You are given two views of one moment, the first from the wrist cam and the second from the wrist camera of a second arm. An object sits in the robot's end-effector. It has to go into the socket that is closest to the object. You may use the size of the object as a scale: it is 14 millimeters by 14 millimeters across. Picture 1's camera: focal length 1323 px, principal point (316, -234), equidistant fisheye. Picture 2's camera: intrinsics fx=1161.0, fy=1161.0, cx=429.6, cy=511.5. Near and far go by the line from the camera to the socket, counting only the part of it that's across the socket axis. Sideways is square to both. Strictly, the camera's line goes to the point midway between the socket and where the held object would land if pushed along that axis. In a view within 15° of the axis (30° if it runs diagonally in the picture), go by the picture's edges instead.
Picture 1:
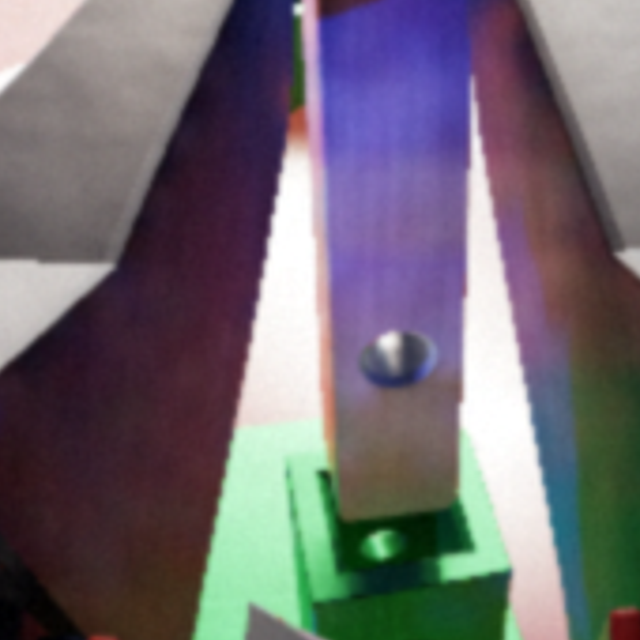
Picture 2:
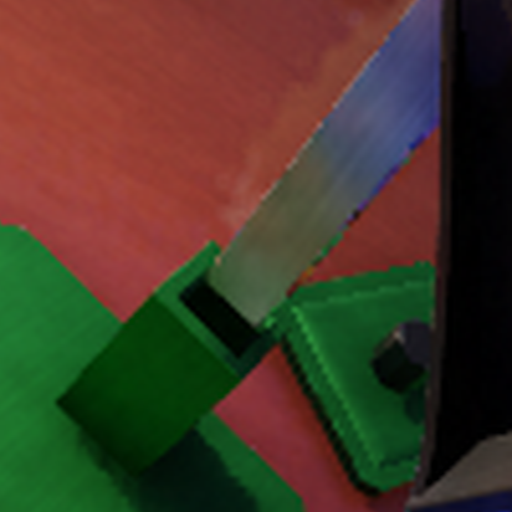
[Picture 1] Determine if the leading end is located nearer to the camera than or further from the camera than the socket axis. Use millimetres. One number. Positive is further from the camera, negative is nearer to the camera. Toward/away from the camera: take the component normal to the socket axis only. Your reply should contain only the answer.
0
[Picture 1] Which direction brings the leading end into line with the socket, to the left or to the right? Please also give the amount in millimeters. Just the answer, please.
1 mm right
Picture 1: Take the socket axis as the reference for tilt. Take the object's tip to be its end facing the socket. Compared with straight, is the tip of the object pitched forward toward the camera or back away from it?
The tip is pitched forward toward the camera.
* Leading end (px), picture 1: (388, 479)
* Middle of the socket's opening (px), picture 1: (394, 511)
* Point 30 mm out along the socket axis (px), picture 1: (393, 353)
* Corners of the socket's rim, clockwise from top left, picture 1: (321, 473), (443, 454), (470, 549), (340, 571)
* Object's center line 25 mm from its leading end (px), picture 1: (387, 330)
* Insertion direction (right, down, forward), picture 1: [0.04, 0.93, 0.37]
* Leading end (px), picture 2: (244, 291)
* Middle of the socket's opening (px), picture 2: (227, 308)
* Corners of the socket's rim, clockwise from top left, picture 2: (179, 297), (218, 262), (273, 318), (237, 355)
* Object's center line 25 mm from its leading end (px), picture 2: (310, 210)
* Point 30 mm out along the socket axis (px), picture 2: (312, 222)
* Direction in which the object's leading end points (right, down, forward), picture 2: [-0.59, 0.47, 0.66]
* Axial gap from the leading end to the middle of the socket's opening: 7 mm
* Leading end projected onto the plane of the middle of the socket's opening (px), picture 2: (226, 309)
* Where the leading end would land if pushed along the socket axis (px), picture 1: (389, 512)
